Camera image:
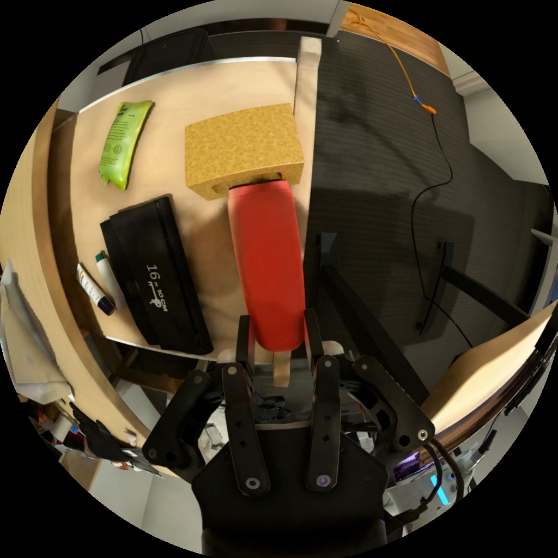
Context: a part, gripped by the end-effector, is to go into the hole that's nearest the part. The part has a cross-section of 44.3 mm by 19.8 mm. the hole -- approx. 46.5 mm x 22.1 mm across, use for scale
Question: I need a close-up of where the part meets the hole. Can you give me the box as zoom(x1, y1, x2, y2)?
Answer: zoom(60, 90, 360, 390)
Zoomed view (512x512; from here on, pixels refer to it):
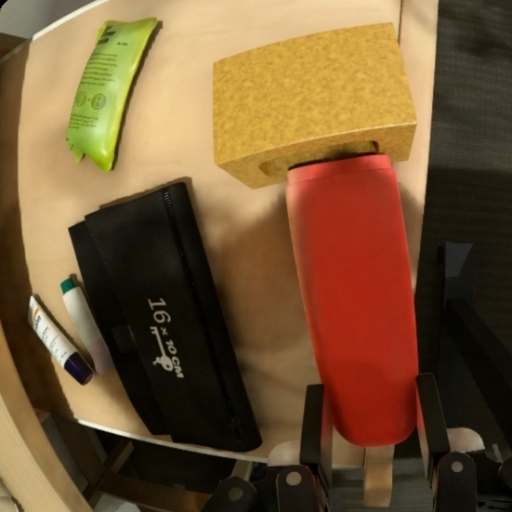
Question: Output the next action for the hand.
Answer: Move the part 7.0 mm left and 7.6 mm to the near side. Then guide it straight in.
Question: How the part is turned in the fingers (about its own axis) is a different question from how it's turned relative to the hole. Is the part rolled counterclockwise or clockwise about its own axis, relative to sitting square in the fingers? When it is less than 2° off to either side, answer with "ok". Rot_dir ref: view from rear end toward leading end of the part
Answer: ok
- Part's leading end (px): (338, 167)
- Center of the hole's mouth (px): (319, 159)
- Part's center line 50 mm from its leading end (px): (356, 287)
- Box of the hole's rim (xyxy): [259, 140, 379, 177]
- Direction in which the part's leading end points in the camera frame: [-0.15, -0.98, -0.11]
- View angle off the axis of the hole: 68°
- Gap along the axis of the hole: 2.1 mm
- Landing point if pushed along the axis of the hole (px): (337, 163)
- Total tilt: 1°
